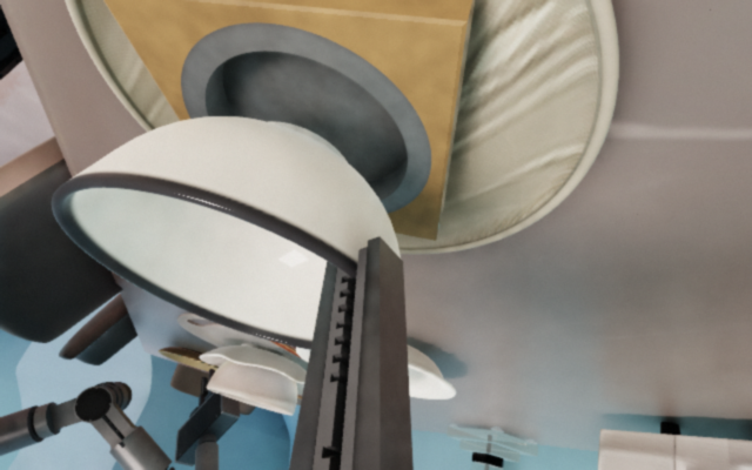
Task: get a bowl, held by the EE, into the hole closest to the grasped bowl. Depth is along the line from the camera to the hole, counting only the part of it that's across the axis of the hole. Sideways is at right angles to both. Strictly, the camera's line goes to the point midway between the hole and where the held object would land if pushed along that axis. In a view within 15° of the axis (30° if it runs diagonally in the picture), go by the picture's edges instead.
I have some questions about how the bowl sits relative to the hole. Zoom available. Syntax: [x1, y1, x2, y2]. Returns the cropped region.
[140, 0, 590, 450]
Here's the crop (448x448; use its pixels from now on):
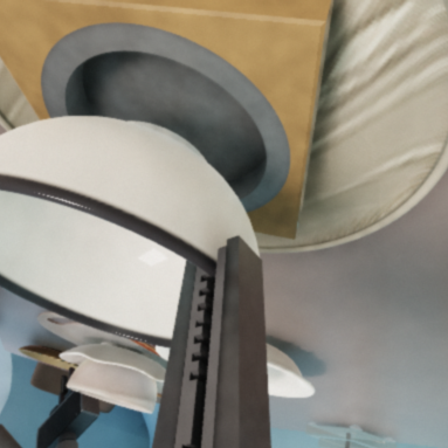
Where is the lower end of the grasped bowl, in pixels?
(157, 164)
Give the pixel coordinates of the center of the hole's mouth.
(166, 144)
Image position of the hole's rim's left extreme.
(65, 94)
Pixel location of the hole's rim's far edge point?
(144, 191)
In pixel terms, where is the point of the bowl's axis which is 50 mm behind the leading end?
(108, 269)
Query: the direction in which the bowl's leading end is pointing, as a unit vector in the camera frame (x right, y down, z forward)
[0.25, -0.83, 0.50]
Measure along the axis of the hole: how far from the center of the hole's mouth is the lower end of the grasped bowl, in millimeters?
1.4 mm
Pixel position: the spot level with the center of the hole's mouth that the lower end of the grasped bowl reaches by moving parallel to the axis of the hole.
(158, 162)
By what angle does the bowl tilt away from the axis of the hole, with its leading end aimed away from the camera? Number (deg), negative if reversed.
+1
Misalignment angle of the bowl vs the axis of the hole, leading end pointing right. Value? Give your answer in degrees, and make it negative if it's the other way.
0
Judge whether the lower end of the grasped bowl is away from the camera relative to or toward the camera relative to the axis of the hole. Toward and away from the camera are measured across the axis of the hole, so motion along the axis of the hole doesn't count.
Away
